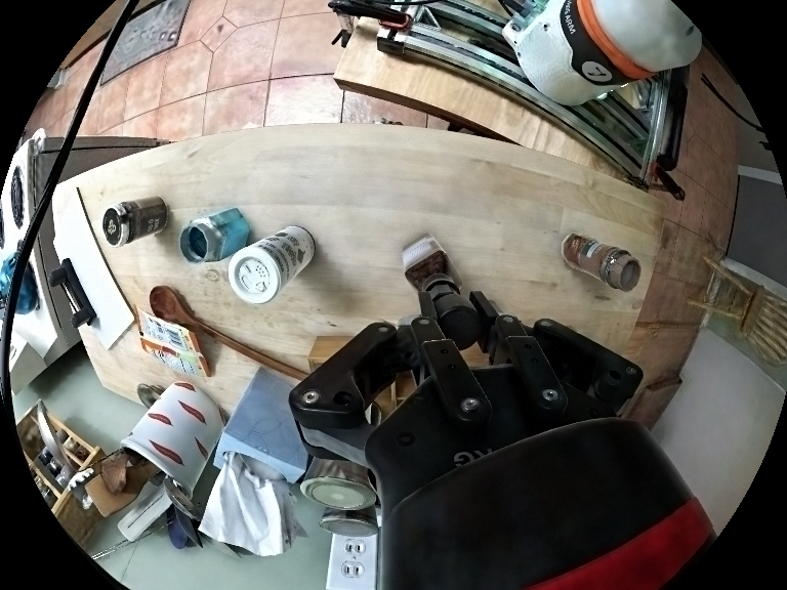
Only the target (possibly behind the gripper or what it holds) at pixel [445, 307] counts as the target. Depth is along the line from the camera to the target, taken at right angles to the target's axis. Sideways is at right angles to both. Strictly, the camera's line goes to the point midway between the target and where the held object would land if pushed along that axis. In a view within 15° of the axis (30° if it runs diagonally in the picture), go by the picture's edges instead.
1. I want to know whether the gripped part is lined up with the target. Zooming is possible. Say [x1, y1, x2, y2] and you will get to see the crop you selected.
[390, 230, 500, 340]
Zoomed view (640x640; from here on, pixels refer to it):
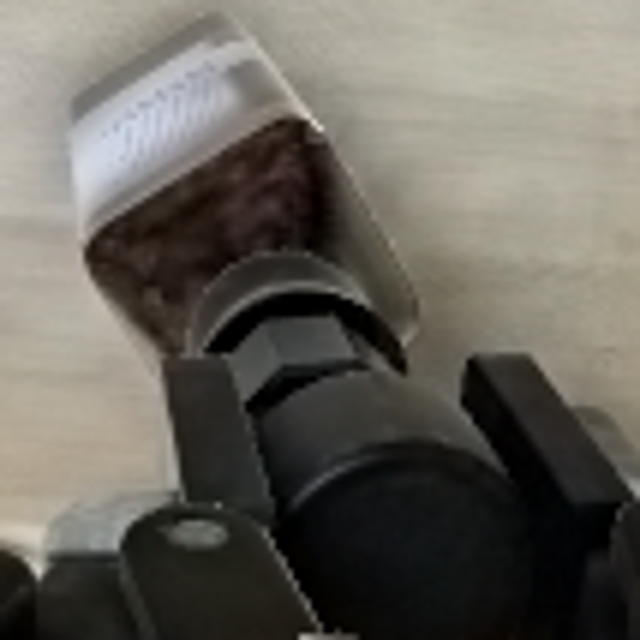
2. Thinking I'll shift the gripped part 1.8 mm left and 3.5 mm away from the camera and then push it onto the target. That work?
Yes. It's already straight, so go ahead.
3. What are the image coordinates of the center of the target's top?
(321, 447)
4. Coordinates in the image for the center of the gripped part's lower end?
(360, 495)
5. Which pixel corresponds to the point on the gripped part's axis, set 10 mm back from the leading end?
(380, 541)
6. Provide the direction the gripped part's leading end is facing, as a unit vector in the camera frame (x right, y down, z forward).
[0.00, -0.37, 0.93]
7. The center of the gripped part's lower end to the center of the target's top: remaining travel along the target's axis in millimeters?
19.7 mm
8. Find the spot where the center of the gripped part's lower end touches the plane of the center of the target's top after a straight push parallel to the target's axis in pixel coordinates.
(325, 415)
